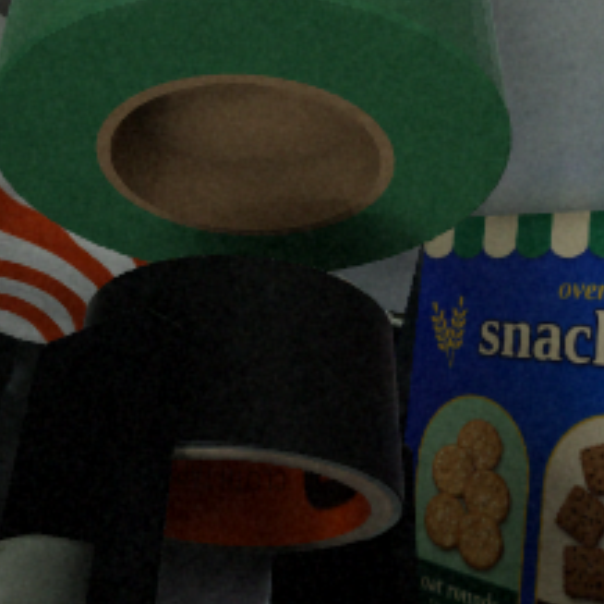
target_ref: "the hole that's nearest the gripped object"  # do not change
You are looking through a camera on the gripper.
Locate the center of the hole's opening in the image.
(244, 165)

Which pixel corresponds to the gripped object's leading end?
(238, 331)

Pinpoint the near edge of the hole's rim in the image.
(248, 82)

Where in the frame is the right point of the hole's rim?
(381, 171)

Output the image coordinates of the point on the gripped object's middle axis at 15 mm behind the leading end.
(233, 429)

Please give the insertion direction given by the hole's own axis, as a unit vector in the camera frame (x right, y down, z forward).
[0.04, -0.81, 0.59]

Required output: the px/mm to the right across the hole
5.7

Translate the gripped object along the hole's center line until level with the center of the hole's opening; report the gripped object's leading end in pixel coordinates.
(246, 156)

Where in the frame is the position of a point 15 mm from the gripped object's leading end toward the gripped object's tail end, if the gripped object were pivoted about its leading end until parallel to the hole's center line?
(234, 432)

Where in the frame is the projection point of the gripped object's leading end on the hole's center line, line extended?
(236, 339)

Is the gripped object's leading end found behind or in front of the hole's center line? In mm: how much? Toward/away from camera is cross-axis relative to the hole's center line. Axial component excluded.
In front, 3 mm

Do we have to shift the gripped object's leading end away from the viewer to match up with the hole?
Yes

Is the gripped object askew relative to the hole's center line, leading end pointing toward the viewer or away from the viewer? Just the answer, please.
Away

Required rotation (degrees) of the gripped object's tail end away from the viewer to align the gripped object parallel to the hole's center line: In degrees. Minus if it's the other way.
4

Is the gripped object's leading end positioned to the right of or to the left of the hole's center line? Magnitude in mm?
0 mm

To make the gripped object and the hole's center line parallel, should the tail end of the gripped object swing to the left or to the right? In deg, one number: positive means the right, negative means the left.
0

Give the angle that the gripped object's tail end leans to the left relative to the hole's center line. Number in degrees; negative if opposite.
0
